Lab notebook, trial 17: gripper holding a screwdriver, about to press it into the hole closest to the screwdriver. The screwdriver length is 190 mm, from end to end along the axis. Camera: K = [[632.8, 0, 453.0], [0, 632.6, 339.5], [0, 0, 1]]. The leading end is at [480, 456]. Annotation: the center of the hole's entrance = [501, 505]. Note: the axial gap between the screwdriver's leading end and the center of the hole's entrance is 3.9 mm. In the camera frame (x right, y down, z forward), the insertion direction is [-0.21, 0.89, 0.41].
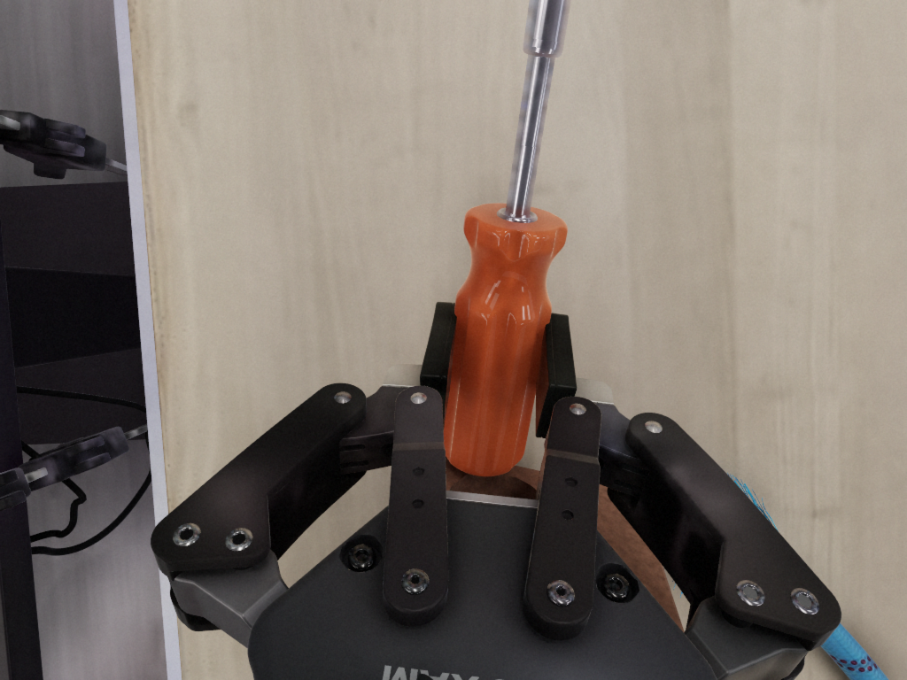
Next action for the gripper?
Tilt the screwdriver's back end 6° right and 5° away from the camera, pivoting on its leading end. Shift the screwdriver 11.4 mm right and 17.3 mm towards the camera. Then push it straight in.
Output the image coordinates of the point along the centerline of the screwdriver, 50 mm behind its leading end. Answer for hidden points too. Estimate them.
[499, 327]
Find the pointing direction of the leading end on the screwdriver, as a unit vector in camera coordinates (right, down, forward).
[-0.10, 0.88, 0.46]
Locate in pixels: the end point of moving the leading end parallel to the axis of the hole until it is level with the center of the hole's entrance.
[477, 465]
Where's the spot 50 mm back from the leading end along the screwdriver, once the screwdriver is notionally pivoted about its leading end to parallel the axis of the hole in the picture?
[517, 326]
